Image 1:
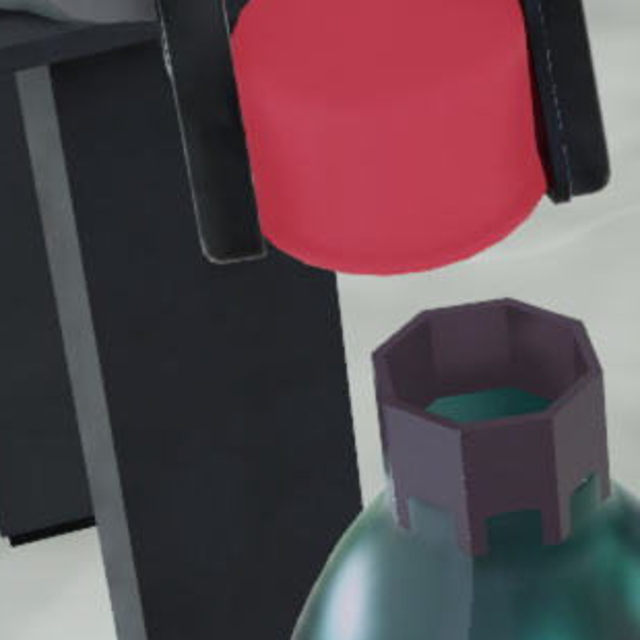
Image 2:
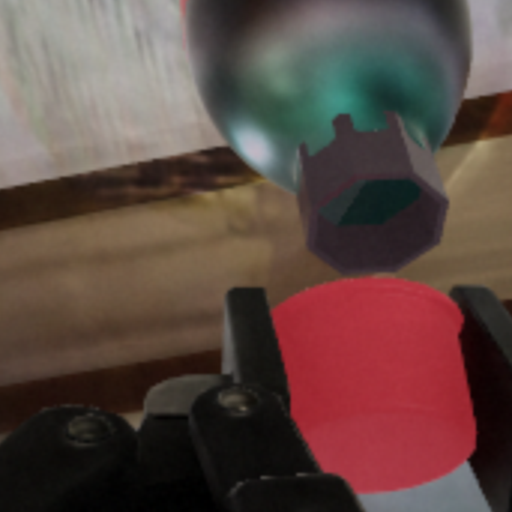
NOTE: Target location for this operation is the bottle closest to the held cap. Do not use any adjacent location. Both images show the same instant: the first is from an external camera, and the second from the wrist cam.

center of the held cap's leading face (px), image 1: (395, 174)
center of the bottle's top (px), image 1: (483, 361)
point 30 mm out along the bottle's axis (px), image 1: (464, 128)
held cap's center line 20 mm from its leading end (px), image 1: (374, 26)
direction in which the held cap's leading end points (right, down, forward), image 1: [0.21, 0.76, 0.62]
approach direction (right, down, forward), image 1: [0.16, 0.86, 0.48]
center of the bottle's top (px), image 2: (376, 226)
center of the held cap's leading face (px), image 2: (358, 335)
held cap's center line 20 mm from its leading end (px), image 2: (373, 449)
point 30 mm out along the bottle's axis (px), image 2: (412, 354)
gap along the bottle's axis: 25.6 mm
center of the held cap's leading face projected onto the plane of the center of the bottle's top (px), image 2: (332, 227)
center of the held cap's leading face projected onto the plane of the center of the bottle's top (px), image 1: (414, 370)
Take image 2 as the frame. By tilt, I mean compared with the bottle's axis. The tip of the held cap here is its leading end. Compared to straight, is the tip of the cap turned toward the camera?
Yes
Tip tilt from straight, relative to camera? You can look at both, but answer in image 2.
8° toward the camera.
